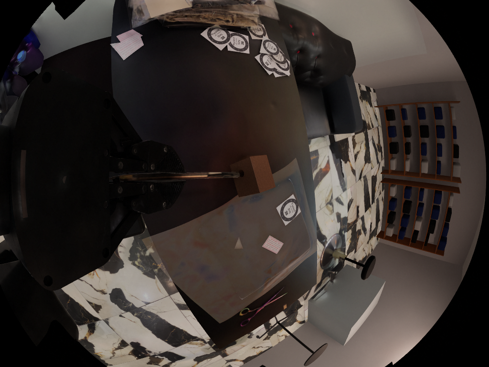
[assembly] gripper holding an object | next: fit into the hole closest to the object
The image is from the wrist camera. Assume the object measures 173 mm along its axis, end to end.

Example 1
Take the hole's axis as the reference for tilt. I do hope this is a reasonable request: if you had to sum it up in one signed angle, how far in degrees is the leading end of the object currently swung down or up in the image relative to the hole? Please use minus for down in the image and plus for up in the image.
-8.7°
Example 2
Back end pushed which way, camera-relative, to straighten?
Toward the camera.
